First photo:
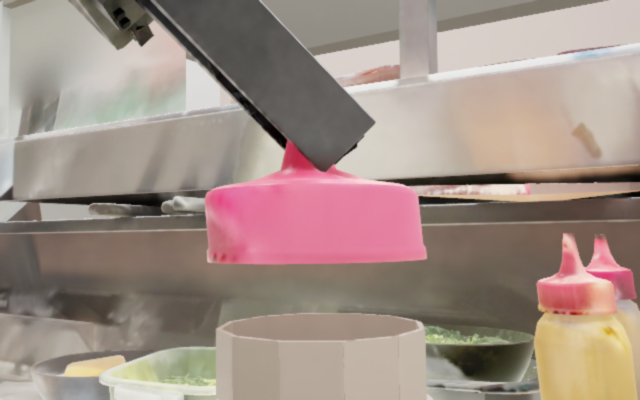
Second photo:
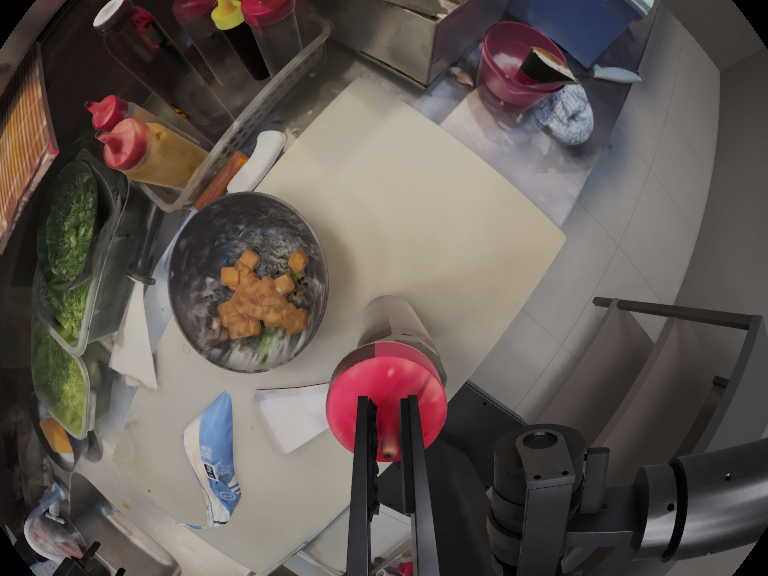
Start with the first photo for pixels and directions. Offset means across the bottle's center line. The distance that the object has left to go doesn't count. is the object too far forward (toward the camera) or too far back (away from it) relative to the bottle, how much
too far back, 9.9 mm
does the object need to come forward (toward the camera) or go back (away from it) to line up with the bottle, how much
forward, 9.9 mm
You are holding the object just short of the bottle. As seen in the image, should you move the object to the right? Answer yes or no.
Yes
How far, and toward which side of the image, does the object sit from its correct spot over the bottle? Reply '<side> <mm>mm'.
left 0.9mm
